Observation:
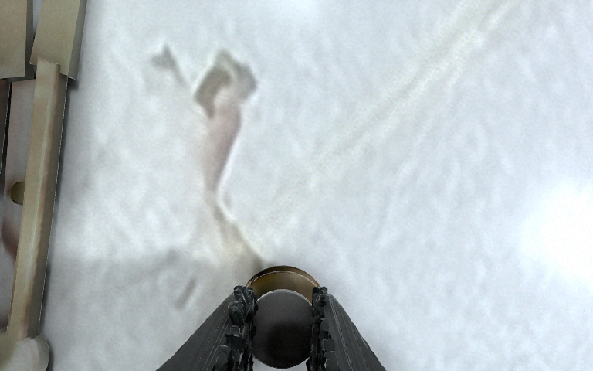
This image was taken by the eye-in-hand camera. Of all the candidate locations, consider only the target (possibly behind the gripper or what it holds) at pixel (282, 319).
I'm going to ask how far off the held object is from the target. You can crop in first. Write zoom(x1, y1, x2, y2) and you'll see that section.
zoom(190, 191, 370, 371)
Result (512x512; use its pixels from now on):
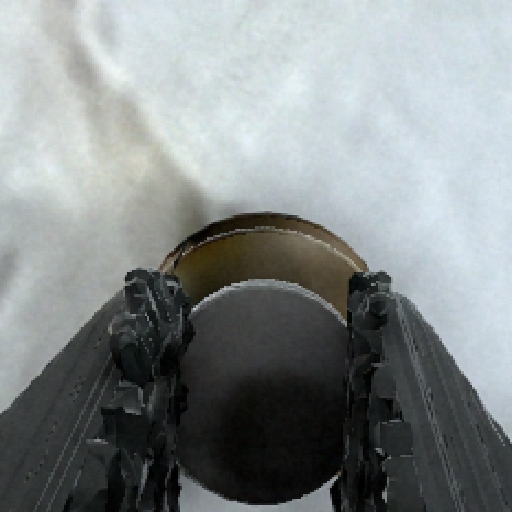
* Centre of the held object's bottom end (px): (263, 384)
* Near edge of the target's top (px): (267, 228)
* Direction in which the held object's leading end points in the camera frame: [-0.01, 0.12, 0.99]
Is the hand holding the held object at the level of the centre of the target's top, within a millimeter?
No
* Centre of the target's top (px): (262, 365)
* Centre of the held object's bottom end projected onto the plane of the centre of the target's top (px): (264, 363)
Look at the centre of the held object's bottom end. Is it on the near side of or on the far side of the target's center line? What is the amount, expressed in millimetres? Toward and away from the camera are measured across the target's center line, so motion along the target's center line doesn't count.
Near side, 0.2 mm
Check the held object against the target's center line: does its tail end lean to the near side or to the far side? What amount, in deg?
Near side, 7°
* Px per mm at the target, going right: 11.5
